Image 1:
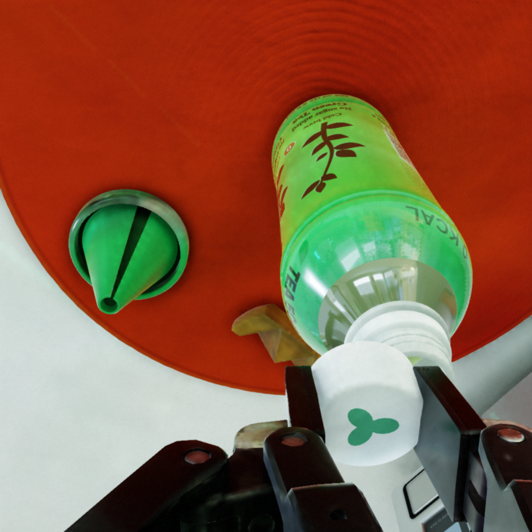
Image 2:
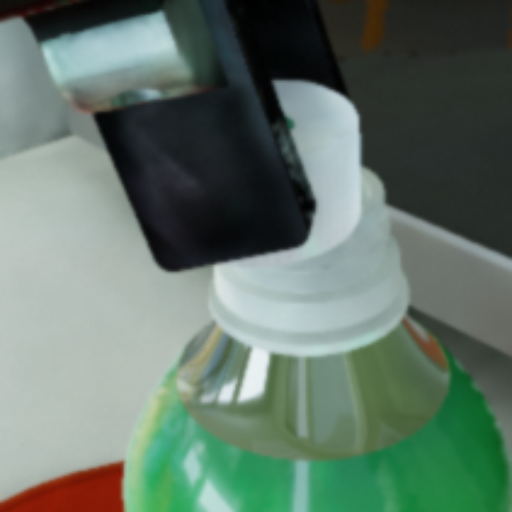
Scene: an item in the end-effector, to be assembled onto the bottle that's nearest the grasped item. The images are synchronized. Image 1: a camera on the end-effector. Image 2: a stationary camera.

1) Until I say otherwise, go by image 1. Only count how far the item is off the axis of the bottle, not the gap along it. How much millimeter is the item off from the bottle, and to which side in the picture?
13.2 mm to the left

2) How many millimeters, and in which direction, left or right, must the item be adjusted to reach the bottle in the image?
13.2 mm, right

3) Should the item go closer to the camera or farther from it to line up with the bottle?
Farther
